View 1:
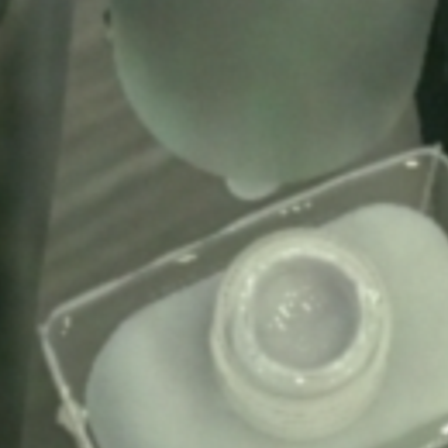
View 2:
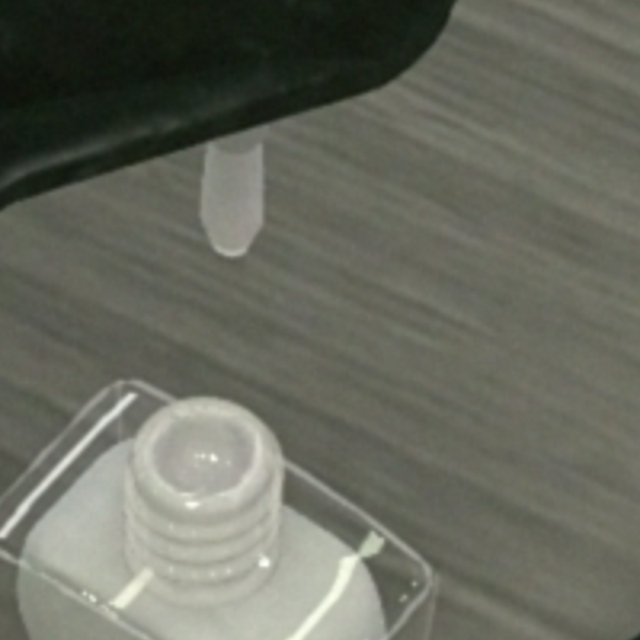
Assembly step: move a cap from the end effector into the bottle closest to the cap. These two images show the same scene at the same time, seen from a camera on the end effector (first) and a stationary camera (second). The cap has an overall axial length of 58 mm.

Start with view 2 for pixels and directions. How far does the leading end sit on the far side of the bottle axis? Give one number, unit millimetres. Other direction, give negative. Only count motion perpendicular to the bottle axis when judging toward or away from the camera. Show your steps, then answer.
View 2: leading end at (230, 244), bottle at (203, 450)
View 1: leading end at (257, 180), bottle at (303, 310)
Let g be the gap along the axis, d the offset away from view 2's camera, and s the offset to the right in view 2
s ≈ 1.5 mm
In view 2 it looks 14.2 mm out along the axis: 0.58 g + 0.81 d - 0.01 s = 14.2
In view 1 it looks -3.5 mm across the axis (right is positive): -0.92 d + 0.4 s = -3.5
Solving: g = 18.3 mm, d = 4.5 mm
Final answer: 4.5
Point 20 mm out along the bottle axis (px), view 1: (311, 231)
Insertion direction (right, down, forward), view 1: [-0.03, 0.44, 0.90]
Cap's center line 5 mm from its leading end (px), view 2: (232, 197)
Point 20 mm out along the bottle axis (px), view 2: (206, 278)
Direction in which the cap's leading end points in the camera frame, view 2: [0.04, 0.55, 0.84]
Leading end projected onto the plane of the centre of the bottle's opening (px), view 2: (225, 402)
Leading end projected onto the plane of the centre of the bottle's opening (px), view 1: (255, 256)

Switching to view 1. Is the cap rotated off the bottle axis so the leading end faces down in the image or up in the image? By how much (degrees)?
0°
